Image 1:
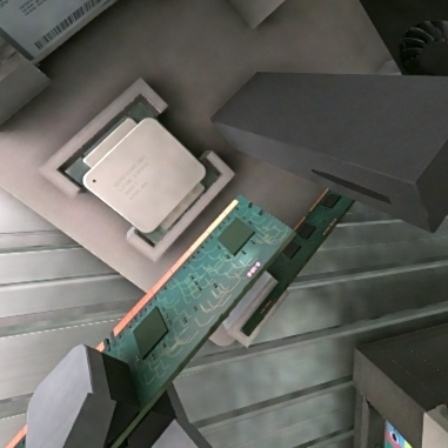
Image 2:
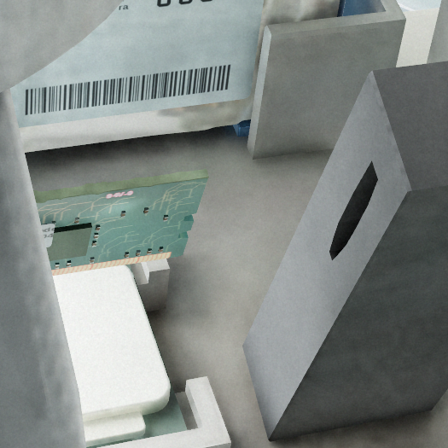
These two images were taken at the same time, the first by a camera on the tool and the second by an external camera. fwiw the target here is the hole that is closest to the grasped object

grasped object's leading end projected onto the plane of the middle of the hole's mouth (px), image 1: [311, 157]
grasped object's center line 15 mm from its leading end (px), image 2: [110, 226]
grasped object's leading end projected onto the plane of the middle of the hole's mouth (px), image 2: [323, 195]
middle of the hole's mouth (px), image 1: [346, 184]
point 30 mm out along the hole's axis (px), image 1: [287, 256]

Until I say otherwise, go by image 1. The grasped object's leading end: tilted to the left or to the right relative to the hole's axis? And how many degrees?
1° right
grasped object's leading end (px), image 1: [264, 211]
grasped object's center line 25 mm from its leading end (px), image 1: [209, 273]
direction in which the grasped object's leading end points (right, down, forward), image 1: [0.67, -0.71, 0.22]

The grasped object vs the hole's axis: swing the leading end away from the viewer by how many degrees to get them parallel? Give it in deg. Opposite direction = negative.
0
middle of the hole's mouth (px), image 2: [351, 215]
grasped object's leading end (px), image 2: [194, 214]

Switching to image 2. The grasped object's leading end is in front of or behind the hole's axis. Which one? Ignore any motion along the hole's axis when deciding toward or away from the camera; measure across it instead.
behind
